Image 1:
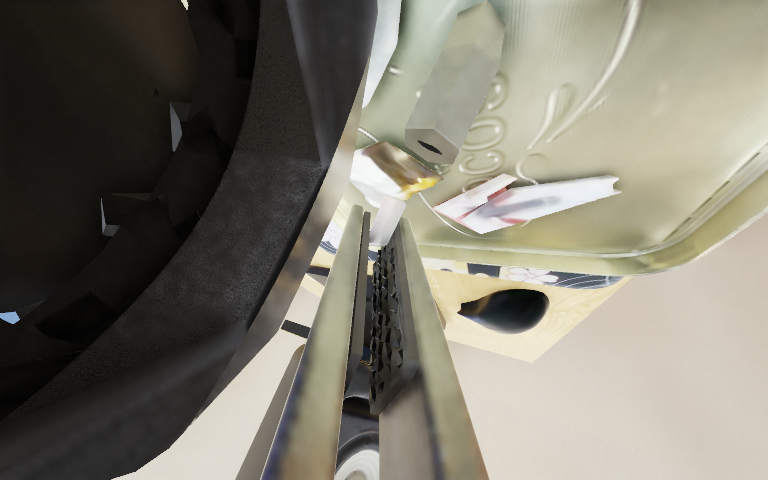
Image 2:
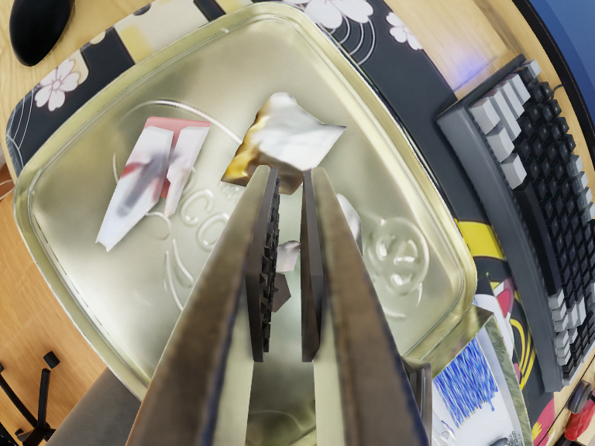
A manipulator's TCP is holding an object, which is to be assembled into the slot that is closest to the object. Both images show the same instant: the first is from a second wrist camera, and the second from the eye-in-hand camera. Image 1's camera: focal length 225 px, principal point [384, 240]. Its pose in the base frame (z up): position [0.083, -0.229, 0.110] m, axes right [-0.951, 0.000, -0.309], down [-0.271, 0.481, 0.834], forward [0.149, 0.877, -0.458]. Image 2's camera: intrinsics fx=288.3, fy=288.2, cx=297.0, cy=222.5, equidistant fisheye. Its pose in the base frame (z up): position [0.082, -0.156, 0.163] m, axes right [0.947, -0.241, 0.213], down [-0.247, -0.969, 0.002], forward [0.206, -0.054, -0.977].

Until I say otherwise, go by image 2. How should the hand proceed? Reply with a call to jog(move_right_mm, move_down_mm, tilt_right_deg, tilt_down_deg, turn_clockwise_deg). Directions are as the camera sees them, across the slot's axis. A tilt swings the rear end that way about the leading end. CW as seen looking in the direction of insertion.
jog(-2.0, 3.5, 3, 13, 0)
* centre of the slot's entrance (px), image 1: [430, 147]
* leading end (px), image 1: [396, 197]
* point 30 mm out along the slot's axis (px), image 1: [385, 241]
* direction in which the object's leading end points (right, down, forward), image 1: [0.41, -0.89, -0.20]
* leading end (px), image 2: [282, 270]
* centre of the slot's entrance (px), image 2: [268, 290]
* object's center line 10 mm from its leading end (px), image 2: [287, 254]
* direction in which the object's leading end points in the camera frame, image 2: [-0.18, 0.63, 0.76]
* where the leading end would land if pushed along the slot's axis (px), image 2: [274, 281]
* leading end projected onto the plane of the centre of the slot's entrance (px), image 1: [420, 148]
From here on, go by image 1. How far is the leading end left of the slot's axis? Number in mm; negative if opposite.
+2.5
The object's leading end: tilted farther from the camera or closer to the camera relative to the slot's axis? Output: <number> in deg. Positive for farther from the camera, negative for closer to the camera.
-14
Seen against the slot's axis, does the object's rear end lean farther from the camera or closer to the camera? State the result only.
farther
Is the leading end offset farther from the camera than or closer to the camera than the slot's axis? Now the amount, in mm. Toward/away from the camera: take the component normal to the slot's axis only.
3.2 mm farther
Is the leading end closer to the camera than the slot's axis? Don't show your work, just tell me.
no
